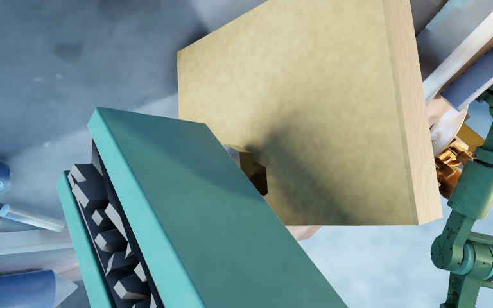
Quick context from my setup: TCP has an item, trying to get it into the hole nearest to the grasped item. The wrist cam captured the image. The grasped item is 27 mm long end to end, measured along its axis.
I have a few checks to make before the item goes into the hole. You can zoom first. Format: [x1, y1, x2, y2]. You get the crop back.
[170, 70, 310, 210]
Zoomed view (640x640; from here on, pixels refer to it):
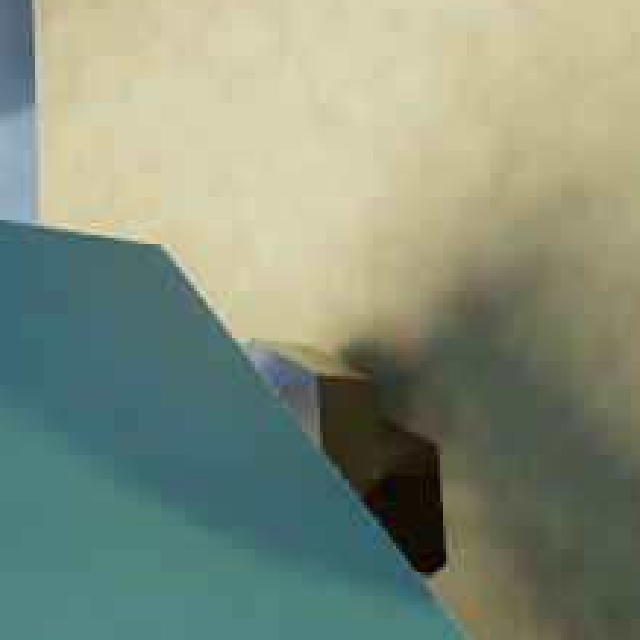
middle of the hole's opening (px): (363, 514)
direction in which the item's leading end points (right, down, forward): [0.66, 0.07, 0.75]
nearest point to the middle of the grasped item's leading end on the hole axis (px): (335, 513)
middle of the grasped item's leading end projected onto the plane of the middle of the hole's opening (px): (343, 442)
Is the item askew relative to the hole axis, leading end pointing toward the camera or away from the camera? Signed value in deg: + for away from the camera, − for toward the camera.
0.0
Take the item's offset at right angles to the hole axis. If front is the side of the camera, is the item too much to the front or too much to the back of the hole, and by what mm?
Too much to the back, 2 mm.
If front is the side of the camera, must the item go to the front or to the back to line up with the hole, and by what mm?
To the front, 2 mm.
